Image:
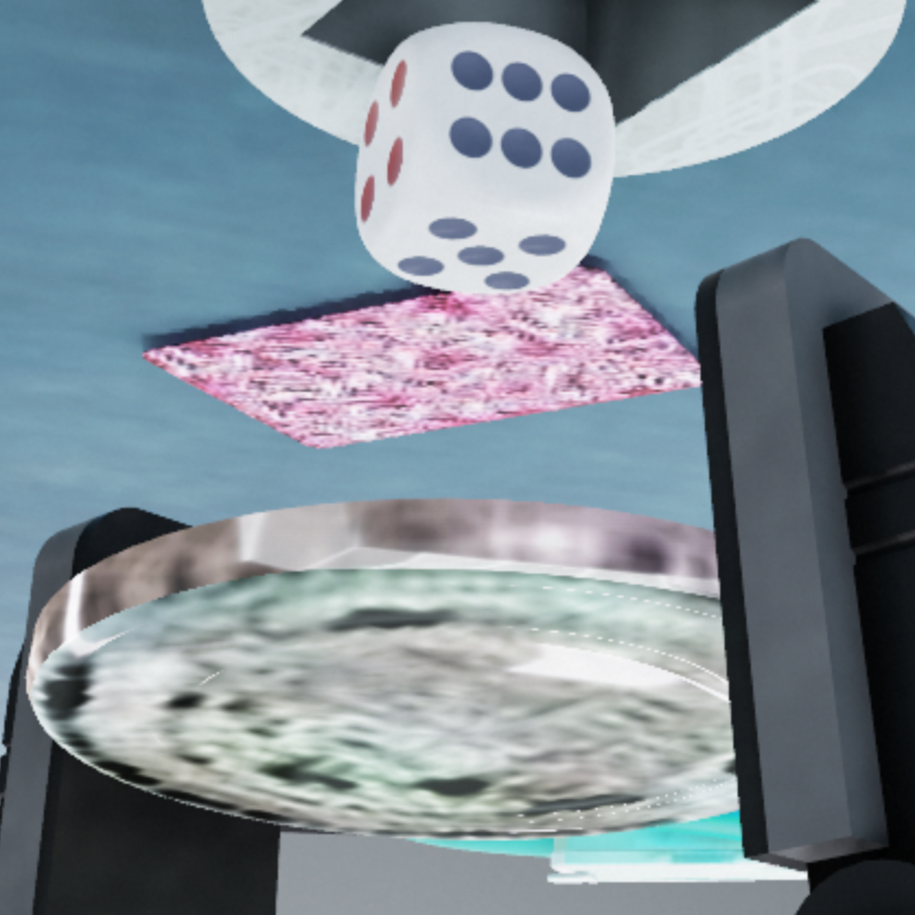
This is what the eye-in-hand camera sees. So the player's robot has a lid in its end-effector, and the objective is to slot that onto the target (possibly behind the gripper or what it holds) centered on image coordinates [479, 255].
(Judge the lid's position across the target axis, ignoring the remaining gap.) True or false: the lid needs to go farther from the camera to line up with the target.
True
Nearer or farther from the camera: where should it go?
farther
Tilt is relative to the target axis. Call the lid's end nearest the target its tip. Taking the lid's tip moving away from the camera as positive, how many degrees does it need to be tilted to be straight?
-8°
